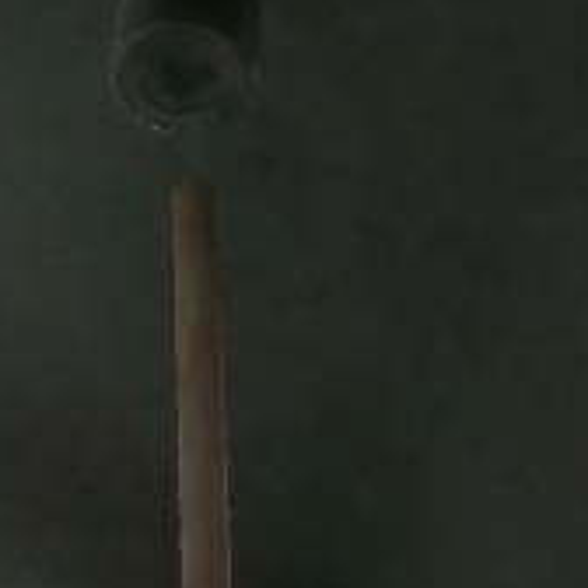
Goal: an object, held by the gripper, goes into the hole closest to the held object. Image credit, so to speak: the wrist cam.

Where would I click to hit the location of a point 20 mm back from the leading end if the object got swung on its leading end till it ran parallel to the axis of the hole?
(157, 453)
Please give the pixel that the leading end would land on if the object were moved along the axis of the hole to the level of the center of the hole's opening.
(198, 170)
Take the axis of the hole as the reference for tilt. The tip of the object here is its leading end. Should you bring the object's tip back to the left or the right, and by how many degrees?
The right, 8°
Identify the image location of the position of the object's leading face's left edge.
(172, 190)
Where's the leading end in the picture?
(195, 191)
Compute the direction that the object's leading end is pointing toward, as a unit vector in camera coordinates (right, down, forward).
[-0.01, -0.87, 0.48]
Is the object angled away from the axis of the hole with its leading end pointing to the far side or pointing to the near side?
near side
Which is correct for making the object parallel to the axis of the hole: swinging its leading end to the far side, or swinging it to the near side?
far side
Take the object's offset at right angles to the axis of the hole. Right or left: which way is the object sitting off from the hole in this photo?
right
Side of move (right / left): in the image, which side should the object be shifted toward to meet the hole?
Left
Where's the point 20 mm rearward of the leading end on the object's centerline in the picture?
(203, 504)
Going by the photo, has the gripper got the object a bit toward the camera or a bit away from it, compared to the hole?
A bit away from the camera, 6 mm.
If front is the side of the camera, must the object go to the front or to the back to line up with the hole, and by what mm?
To the front, 6 mm.
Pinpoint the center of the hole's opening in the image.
(180, 83)
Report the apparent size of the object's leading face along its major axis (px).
45 px
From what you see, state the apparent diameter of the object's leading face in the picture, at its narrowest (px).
25 px
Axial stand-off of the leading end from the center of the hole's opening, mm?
2 mm
